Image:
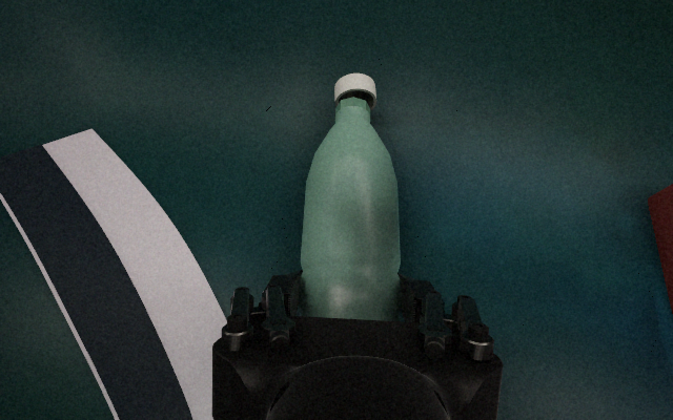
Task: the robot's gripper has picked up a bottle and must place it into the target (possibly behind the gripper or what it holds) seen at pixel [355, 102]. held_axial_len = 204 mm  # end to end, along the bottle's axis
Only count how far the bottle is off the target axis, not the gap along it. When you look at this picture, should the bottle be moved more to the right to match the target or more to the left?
right
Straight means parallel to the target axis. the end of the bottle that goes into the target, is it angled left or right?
right
